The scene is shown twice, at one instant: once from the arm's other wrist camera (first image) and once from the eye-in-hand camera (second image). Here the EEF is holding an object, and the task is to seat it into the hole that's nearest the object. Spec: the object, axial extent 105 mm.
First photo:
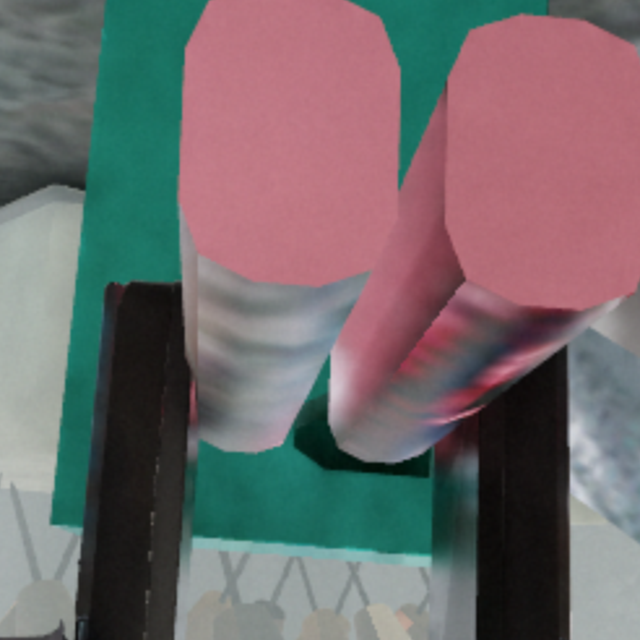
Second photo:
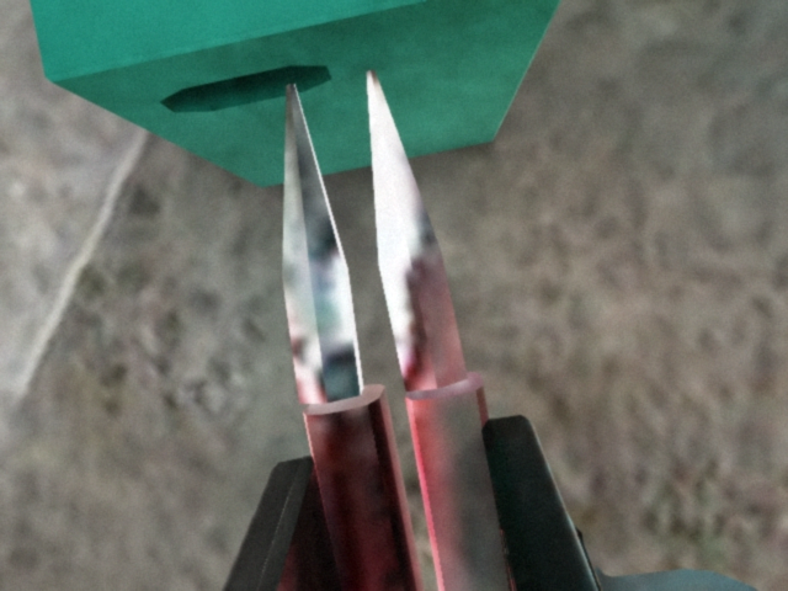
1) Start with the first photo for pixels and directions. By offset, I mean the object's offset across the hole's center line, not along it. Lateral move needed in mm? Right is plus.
11 mm

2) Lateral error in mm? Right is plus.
-11 mm

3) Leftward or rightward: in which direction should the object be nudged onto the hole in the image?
Rightward
